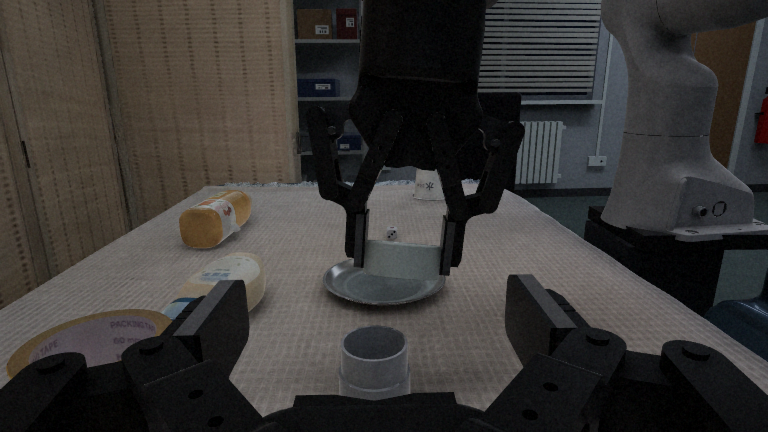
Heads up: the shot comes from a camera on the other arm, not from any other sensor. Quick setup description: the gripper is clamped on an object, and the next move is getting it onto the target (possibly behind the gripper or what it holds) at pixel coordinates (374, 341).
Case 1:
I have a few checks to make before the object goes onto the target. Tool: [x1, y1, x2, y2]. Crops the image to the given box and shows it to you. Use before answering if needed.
[310, 200, 500, 390]
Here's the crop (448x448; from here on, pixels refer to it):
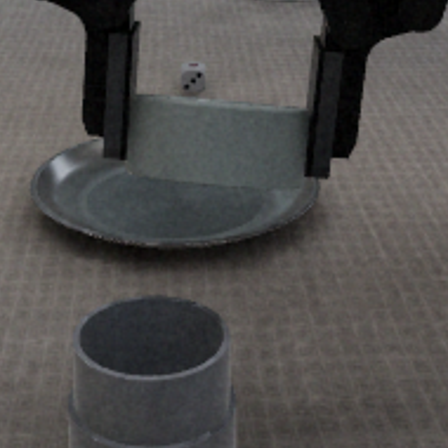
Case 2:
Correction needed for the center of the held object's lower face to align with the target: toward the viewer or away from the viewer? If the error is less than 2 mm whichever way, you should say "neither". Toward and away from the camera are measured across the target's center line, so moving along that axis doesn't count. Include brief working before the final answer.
Lower end at [214, 177], target at [151, 334]
Gap along the axis ≈ 41.5 mm
Pushed straight on, it lands at [213, 306]
Its miss has a component of 27.6 px away from the viewer
Scale that way ≈ 1.79 px/mm
Offset = 27.6 / 1.79 = 15.4 mm
Final answer: Toward
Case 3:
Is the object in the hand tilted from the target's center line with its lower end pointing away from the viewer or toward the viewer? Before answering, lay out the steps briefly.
If it were straight, the object would be seen about 67° from end-on
It's seen about 85° from end-on
Its rear end leans 85 - 67 = 18° away from the viewer, so its lower end points toward the viewer
Final answer: Toward
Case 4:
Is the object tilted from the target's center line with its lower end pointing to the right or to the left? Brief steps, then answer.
Lower end at [214, 177]
20 mm back along its center line: [220, 108]
If it were straight, that would be at [214, 112]
The difference has a component of 6.4 px to the right
At about 3.49 px/mm, that's 6.4 / 3.49 = 1.8 mm
Its rear end leans asin(1.8 / 20) = 5° that way, so its lower end points to the left
Final answer: Left
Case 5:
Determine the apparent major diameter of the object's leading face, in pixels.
179 px
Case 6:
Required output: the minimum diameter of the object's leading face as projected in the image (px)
16 px
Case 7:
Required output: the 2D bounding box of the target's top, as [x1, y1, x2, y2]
[72, 295, 228, 379]
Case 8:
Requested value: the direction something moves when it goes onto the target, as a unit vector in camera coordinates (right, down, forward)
[0.01, 0.96, 0.27]
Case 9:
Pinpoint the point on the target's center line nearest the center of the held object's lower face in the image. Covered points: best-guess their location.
[149, 200]
